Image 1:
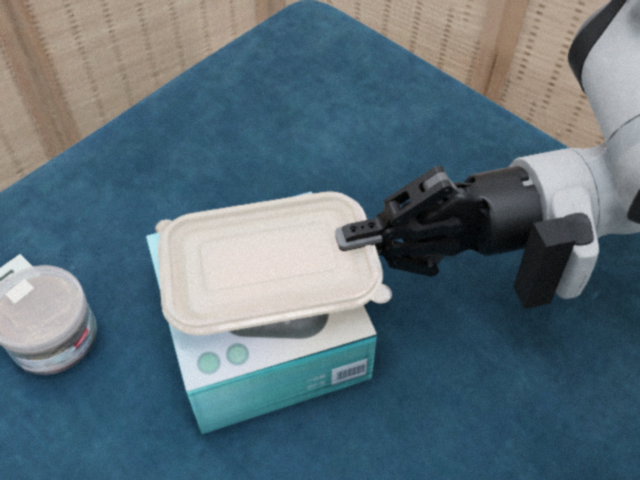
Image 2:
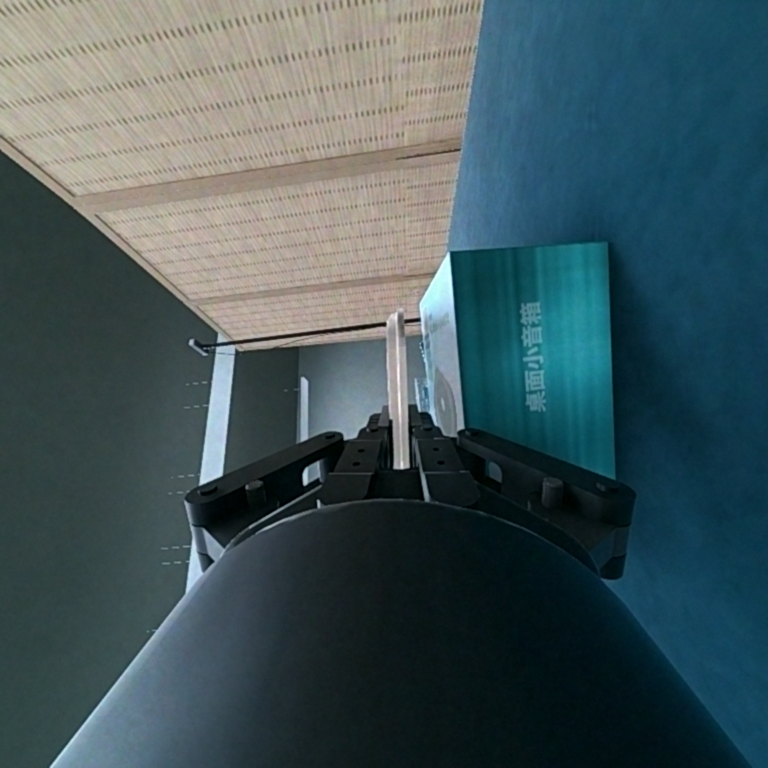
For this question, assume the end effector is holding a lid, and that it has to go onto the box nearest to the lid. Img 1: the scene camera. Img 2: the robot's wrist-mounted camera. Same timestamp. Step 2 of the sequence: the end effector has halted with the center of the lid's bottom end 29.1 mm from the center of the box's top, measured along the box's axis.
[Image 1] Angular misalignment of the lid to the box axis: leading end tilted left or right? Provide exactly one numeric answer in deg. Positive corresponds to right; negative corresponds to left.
2

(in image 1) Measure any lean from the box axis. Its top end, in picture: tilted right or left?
left

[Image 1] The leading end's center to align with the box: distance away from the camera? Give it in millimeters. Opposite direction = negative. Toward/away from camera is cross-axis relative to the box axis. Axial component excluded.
-4.6

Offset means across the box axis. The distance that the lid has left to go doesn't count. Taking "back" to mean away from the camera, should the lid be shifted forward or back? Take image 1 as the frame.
forward
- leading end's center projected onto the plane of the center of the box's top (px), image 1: (269, 277)
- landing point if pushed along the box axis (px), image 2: (441, 387)
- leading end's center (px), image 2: (404, 391)
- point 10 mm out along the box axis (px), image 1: (255, 276)

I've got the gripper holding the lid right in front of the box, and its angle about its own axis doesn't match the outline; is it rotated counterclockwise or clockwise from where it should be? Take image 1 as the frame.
It's rotated 9° clockwise from where it should be.
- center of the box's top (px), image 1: (255, 282)
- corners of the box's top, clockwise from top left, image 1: (143, 235), (312, 190), (377, 333), (186, 394)

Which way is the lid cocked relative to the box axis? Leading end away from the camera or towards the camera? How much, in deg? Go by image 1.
towards, 4 degrees

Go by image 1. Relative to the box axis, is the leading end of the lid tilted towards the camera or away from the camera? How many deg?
towards, 4 degrees
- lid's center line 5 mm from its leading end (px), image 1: (267, 256)
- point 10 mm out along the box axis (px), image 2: (426, 388)
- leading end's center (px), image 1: (268, 259)
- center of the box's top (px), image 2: (438, 387)
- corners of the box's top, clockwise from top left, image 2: (448, 249), (474, 545), (434, 449), (419, 303)
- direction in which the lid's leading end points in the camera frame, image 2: [1.00, -0.04, -0.06]
